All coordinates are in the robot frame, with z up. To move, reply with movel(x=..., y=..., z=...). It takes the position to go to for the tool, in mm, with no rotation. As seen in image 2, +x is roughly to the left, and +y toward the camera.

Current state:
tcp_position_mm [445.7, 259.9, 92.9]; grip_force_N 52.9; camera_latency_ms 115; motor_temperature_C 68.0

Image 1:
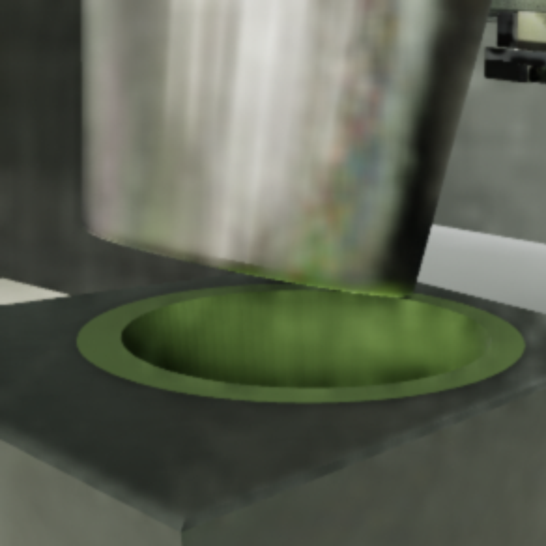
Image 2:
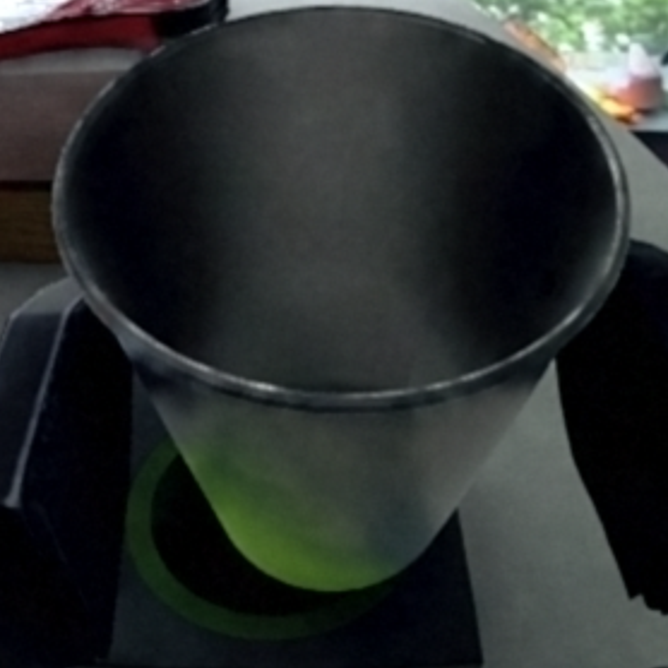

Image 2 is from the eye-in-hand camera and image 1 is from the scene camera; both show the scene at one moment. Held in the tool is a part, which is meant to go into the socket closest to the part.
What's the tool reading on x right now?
445.7 mm
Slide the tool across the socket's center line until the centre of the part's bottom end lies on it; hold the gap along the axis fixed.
movel(x=457.2, y=260.2, z=92.9)
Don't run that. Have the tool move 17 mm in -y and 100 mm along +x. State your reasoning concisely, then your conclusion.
Now at [445.7, 259.9, 92.9]
Move by [100.0, -17.0, 0.0]
x: 445.7 + 100.0 = 545.7
y: 259.9 - 17.0 = 242.9
z: 92.9 + 0.0 = 92.9
Answer: movel(x=545.7, y=242.9, z=92.9)
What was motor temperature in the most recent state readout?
68.0 C
